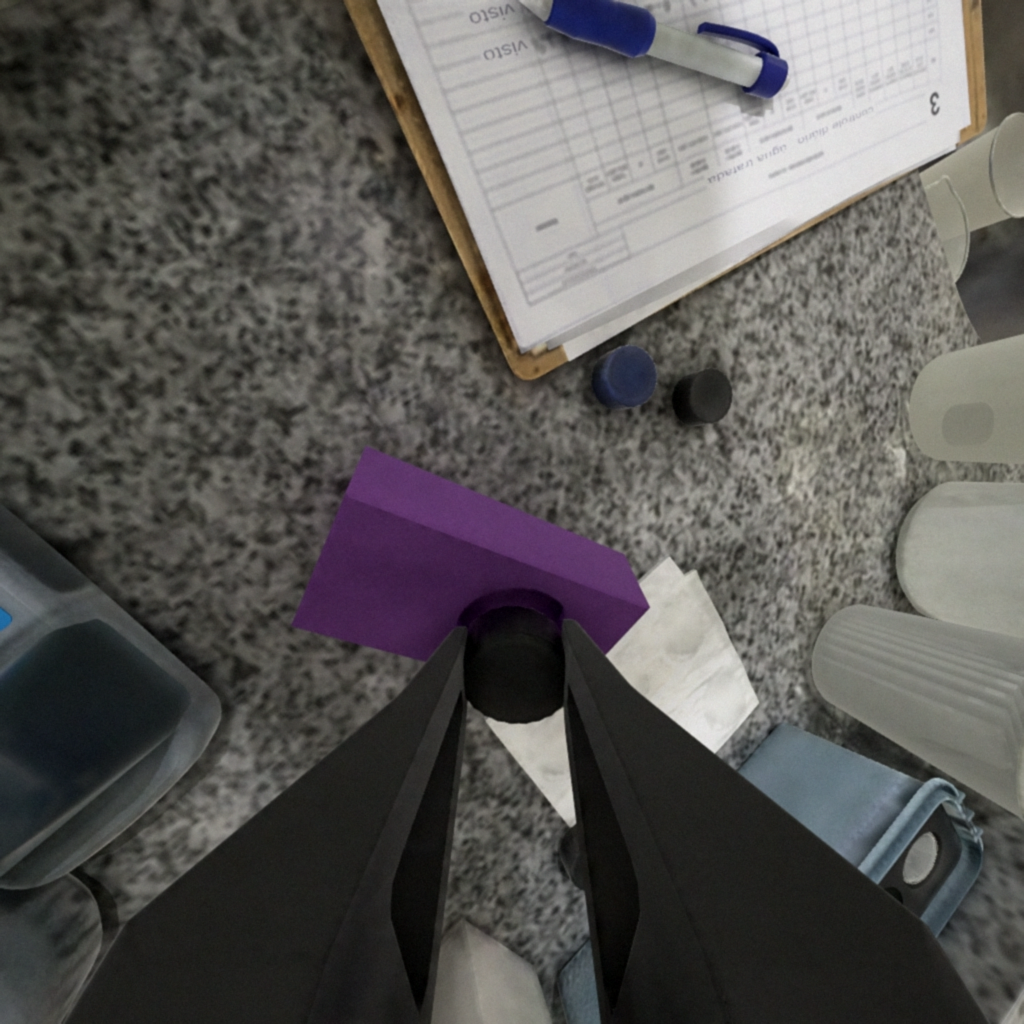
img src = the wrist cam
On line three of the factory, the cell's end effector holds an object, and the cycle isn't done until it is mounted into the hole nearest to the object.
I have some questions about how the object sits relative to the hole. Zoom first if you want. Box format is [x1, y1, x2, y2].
[360, 540, 590, 770]
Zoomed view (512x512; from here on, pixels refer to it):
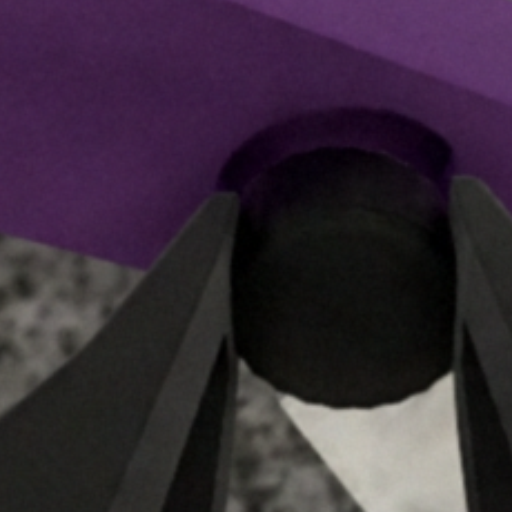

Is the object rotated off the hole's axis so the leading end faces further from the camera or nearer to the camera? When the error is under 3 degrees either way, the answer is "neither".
further

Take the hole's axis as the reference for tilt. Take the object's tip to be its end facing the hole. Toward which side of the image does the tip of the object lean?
Right

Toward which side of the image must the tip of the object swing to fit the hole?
Left

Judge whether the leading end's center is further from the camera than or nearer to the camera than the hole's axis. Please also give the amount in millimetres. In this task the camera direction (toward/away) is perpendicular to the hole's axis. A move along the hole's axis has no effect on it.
nearer, 1.6 mm
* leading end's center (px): (343, 240)
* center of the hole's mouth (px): (340, 198)
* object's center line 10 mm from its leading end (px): (343, 299)
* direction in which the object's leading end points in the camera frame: [0.00, -0.34, 0.94]
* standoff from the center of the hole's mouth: 7.7 mm
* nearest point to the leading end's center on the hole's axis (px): (347, 248)
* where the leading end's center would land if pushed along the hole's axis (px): (337, 189)
